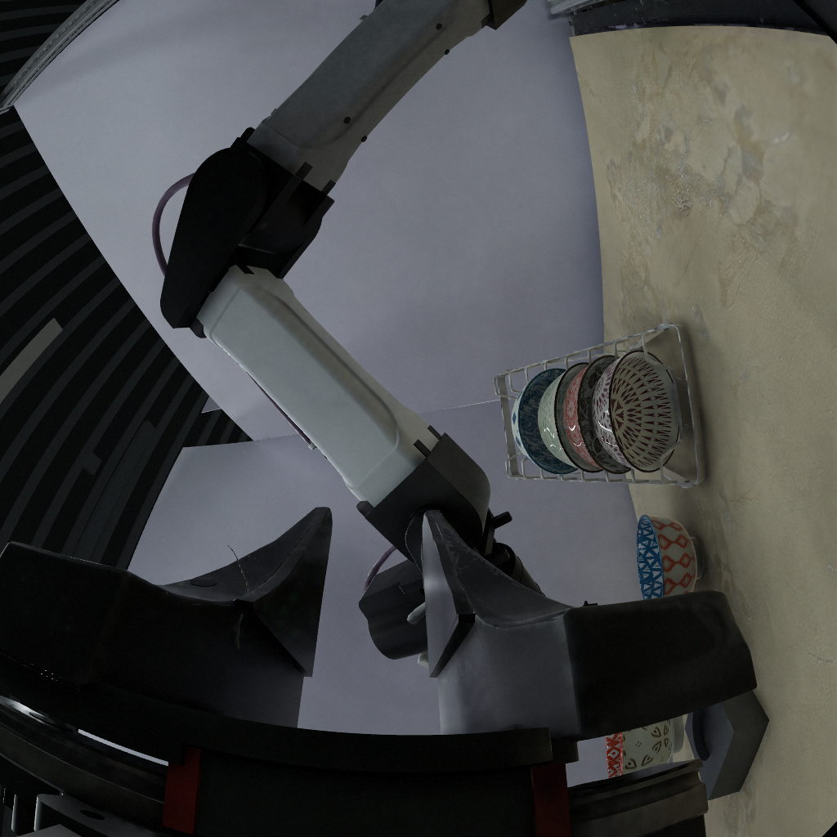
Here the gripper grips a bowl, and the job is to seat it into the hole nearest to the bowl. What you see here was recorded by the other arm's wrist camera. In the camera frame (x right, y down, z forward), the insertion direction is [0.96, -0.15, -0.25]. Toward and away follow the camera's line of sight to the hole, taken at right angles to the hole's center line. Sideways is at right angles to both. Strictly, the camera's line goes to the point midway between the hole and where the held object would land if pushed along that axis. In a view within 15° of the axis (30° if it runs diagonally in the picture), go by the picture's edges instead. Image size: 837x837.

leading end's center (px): (677, 726)
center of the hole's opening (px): (701, 731)
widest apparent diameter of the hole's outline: 59 px
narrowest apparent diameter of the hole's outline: 19 px
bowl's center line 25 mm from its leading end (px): (649, 732)
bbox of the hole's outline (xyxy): [692, 701, 712, 760]
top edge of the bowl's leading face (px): (674, 700)
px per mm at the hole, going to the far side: 0.3
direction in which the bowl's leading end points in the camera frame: [0.95, -0.16, -0.26]
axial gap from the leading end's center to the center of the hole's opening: 3.1 cm
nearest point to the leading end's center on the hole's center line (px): (670, 738)
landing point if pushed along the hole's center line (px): (709, 718)
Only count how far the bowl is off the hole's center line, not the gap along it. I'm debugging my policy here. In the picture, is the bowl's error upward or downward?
Upward
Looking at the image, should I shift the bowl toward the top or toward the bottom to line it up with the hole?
Shift it toward the bottom of the image.
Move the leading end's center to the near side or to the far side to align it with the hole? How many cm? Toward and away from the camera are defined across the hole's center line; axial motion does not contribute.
Unclear from this view: probably between 1.6 cm to the far side and 3.0 cm to the far side. A closer look or another angle would help.
